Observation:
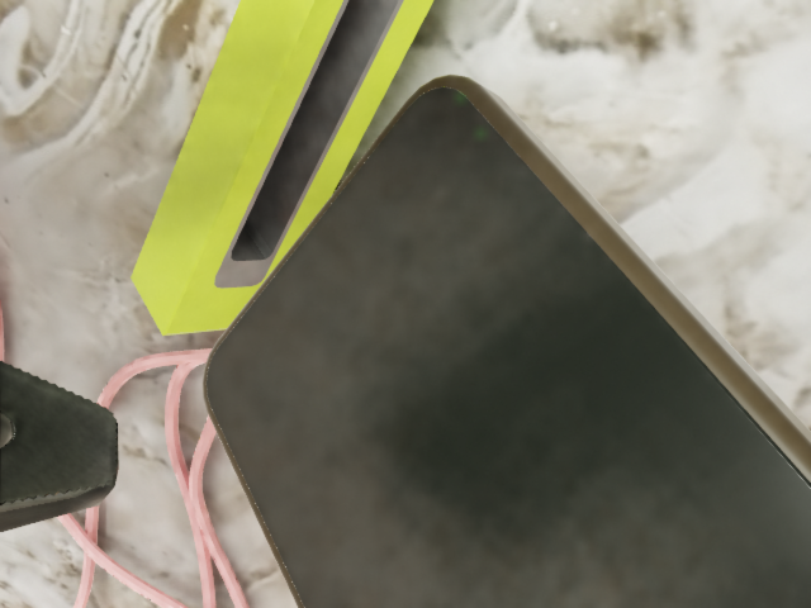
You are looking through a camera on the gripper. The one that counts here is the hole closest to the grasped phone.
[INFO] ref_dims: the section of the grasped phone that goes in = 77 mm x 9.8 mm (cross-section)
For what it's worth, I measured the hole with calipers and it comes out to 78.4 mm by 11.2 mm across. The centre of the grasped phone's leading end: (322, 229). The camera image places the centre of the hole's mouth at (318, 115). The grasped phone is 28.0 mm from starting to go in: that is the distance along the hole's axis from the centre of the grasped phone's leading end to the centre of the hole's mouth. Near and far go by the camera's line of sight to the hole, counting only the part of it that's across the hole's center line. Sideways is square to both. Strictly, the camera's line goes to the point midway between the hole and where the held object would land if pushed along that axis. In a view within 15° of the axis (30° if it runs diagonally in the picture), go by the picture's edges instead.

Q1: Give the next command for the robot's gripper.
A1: Swing the grasped phone's back end 2 degrees right and 5 degrees to the far side, pivoting on its leading end. Turn it 14 degrees counterclockwise, as seen from its back end. Move the grasped phone 12.5 mm right and 7.6 mm to the far side. Then guide it straight in.
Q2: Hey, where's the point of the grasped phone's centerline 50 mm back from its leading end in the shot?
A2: (463, 449)
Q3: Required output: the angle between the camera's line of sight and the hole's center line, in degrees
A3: 49 degrees
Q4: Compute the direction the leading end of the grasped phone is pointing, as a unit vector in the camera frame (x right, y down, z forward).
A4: [-0.47, -0.69, 0.55]
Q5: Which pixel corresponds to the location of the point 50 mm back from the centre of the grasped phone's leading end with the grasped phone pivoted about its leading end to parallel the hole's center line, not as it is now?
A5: (481, 448)
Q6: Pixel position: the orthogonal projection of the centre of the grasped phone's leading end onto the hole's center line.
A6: (391, 206)
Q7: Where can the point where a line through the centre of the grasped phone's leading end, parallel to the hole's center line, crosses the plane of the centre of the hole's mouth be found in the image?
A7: (251, 133)
